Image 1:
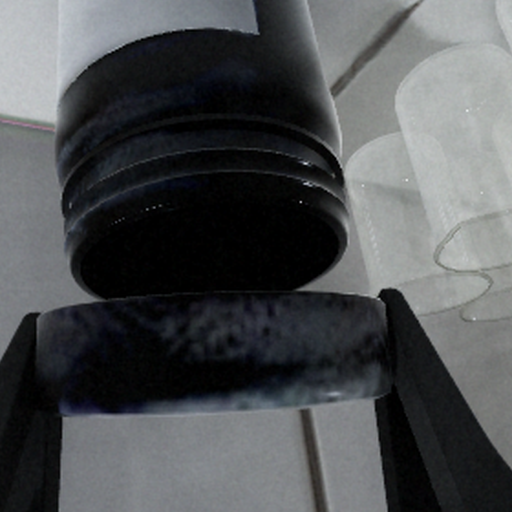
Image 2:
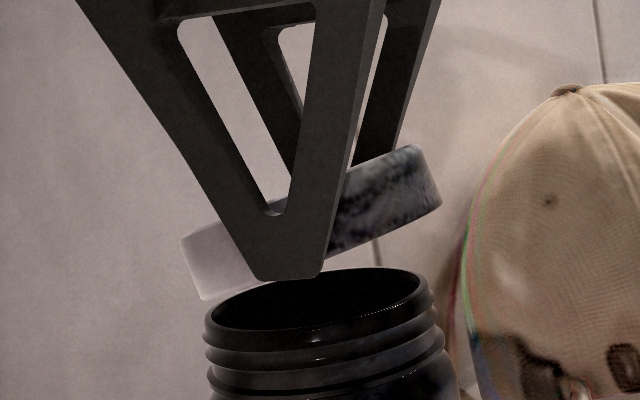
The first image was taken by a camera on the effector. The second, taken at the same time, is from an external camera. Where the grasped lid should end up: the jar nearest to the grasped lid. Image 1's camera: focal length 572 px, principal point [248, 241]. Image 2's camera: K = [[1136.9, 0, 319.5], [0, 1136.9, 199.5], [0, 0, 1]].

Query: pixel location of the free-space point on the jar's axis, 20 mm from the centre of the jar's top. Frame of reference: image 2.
[301, 219]

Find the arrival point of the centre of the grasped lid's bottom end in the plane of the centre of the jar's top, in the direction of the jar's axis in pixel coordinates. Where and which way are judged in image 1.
[208, 261]

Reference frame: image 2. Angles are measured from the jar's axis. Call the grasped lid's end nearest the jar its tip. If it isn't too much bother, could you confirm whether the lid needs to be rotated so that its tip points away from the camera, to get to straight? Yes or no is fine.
Yes

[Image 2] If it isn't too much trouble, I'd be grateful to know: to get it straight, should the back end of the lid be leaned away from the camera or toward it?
Toward

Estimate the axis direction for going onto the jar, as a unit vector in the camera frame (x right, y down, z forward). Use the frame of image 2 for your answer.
[0.17, 0.97, 0.16]

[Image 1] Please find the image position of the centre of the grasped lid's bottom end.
[214, 312]

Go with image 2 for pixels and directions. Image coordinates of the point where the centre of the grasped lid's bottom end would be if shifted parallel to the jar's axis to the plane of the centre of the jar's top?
[330, 294]

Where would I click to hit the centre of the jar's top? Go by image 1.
[212, 267]

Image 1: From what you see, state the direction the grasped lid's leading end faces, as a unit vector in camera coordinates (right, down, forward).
[-0.05, -0.98, 0.21]

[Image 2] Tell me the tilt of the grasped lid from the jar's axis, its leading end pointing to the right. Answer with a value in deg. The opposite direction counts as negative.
12

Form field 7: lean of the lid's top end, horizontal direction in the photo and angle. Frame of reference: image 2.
Left, 12°

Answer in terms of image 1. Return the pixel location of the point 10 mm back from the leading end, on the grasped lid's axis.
[215, 365]

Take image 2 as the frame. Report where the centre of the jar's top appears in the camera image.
[315, 296]

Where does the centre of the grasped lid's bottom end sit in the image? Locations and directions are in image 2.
[322, 251]

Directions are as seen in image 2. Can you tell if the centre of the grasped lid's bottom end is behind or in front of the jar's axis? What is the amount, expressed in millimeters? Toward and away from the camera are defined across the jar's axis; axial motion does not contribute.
0.4 mm in front

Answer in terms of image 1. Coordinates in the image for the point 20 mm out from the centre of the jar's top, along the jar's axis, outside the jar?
[222, 361]

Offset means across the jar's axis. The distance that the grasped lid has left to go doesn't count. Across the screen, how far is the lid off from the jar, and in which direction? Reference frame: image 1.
0.7 mm to the left

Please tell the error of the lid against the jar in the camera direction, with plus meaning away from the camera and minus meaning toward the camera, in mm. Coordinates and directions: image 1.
-3.7 mm
